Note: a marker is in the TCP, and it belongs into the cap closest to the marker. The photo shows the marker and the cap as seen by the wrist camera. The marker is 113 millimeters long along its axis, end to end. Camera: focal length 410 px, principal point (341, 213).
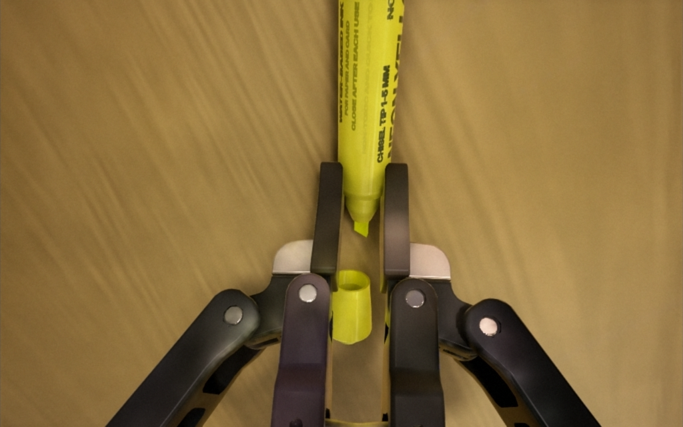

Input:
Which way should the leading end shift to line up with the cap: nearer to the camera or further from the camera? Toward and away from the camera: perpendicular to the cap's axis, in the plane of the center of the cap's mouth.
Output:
Nearer
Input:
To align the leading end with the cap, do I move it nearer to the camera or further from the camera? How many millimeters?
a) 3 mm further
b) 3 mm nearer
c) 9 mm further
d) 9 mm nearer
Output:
b
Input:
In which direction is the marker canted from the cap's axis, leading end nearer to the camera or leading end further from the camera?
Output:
Further
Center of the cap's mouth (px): (350, 280)
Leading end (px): (363, 234)
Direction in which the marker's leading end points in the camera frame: [-0.01, 0.81, 0.58]
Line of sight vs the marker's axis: 51°
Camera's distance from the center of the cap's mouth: 15.7 cm
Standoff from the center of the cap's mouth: 18 mm
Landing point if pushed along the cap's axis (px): (361, 276)
